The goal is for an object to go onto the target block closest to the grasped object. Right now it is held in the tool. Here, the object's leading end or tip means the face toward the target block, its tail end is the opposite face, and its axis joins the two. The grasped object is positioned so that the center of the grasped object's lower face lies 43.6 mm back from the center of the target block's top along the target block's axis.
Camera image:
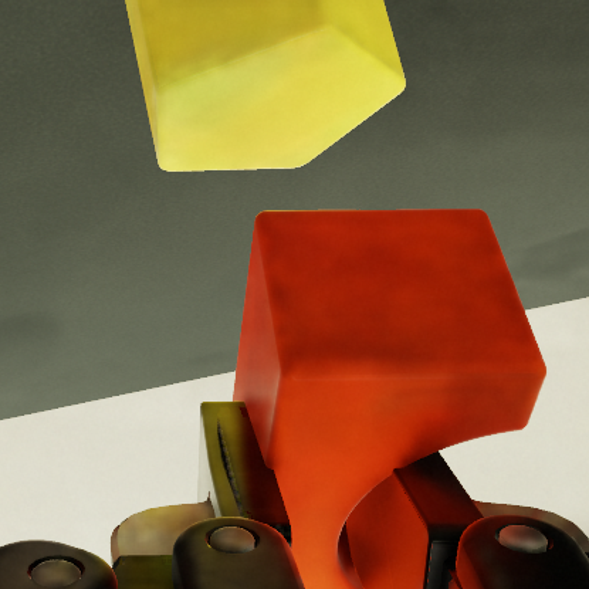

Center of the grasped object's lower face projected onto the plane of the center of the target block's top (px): (276, 111)
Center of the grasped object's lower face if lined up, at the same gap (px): (331, 379)
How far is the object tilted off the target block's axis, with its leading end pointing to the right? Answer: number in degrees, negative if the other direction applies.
0
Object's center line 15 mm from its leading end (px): (353, 455)
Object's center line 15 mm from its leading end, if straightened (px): (358, 478)
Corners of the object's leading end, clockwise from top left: (254, 206), (488, 204), (399, 511), (216, 512)
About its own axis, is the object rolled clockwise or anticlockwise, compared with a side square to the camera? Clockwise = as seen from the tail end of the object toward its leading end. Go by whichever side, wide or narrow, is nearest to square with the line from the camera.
Clockwise
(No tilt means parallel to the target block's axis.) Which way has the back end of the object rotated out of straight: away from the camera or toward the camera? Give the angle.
Toward the camera, 27°
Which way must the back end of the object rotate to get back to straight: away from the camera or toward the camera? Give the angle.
Away from the camera, 27°
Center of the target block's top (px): (272, 114)
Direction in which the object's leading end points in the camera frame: [-0.01, -0.72, 0.69]
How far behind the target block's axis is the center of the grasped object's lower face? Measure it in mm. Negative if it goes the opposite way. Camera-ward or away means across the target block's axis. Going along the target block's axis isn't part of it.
-0.5
